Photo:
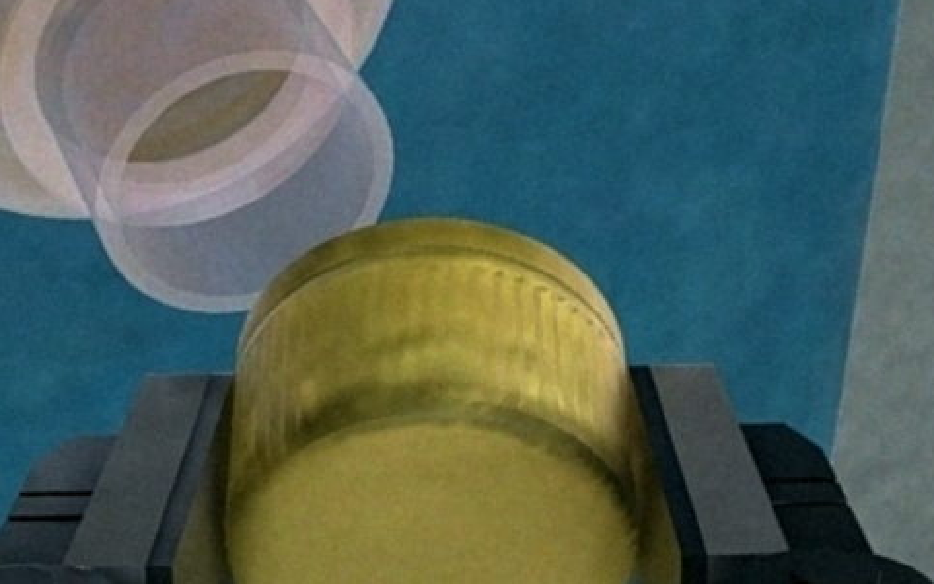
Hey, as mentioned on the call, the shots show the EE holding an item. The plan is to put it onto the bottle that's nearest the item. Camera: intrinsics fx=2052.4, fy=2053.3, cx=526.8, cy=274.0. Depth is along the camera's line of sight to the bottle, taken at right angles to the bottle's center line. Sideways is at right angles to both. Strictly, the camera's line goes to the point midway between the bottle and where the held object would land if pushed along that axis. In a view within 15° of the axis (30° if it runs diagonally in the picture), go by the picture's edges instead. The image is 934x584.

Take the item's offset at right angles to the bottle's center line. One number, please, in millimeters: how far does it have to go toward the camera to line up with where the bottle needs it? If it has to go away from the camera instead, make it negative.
+11.0 mm

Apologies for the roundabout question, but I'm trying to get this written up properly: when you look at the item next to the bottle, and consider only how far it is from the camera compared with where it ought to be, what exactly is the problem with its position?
It's too far from the camera

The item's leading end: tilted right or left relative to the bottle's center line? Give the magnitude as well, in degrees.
right, 19.4°

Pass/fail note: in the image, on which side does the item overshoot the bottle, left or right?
Right

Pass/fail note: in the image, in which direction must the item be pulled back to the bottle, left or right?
Left
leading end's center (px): (431, 372)
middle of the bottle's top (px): (249, 187)
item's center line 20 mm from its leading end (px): (433, 556)
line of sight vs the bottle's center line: 36.9°

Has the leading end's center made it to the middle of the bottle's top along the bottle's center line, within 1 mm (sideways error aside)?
no
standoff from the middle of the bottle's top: 18.2 mm
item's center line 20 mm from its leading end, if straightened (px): (529, 537)
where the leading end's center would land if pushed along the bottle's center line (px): (356, 245)
